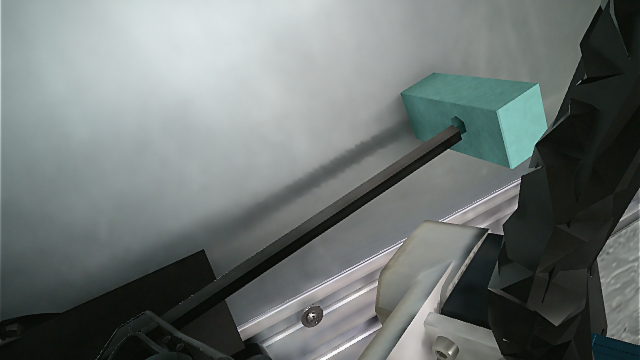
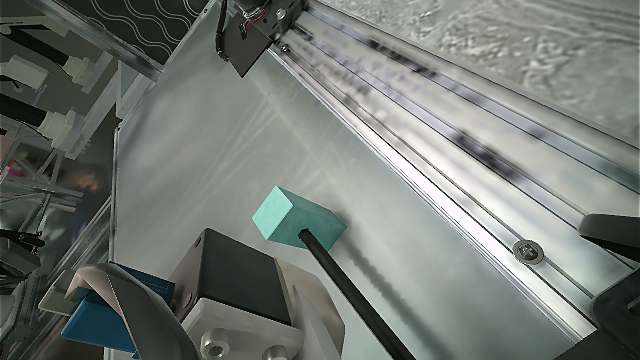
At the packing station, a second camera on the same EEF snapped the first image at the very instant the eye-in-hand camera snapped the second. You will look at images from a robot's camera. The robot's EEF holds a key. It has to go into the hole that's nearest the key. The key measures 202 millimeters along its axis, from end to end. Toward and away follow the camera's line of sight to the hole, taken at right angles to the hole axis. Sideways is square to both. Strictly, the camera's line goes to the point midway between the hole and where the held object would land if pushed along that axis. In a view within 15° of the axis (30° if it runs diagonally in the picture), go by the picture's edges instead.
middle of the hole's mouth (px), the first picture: (458, 125)
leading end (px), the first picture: (454, 133)
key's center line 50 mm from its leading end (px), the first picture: (364, 193)
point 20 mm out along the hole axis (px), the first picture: (424, 147)
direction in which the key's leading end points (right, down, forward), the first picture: [0.82, -0.52, 0.25]
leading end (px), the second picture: (306, 236)
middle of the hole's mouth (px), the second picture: (303, 233)
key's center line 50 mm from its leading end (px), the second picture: (353, 296)
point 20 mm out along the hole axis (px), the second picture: (320, 253)
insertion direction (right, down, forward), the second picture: [-0.55, -0.51, 0.66]
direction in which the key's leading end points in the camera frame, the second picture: [-0.55, -0.50, 0.67]
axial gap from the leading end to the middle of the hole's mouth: 4.8 mm
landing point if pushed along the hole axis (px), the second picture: (302, 231)
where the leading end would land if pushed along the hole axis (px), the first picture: (463, 128)
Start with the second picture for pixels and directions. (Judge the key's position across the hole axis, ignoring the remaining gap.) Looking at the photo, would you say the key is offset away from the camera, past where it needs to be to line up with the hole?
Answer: No
